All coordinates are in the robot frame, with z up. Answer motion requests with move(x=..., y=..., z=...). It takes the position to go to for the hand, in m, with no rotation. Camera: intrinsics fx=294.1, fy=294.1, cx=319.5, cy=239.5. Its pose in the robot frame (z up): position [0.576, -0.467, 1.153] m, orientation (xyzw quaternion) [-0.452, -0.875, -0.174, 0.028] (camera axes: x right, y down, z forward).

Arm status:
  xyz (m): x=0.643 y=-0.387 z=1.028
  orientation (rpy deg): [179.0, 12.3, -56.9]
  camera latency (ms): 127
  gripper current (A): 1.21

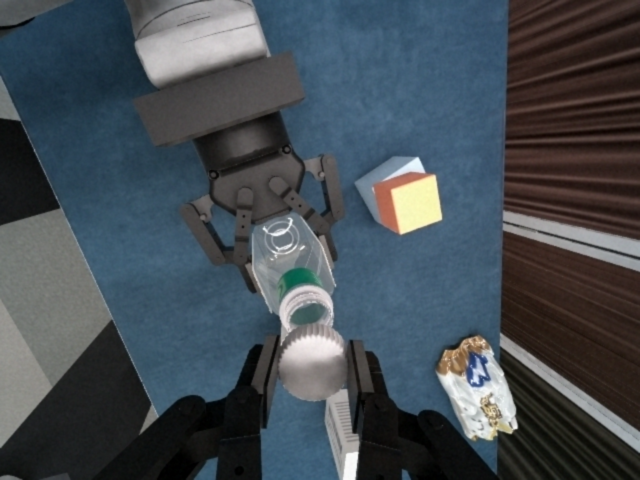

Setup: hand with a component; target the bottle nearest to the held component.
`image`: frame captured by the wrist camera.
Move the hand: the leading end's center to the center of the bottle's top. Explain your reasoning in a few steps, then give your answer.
Now at x=0.643 y=-0.387 z=1.028
Move by x=-0.002 y=0.003 z=-0.032
x: 0.643 - 0.002 = 0.641
y: -0.387 + 0.003 = -0.384
z: 1.028 - 0.032 = 0.996
So: move(x=0.641, y=-0.384, z=0.996)
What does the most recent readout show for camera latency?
127 ms
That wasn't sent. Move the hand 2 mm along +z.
move(x=0.643, y=-0.387, z=1.030)
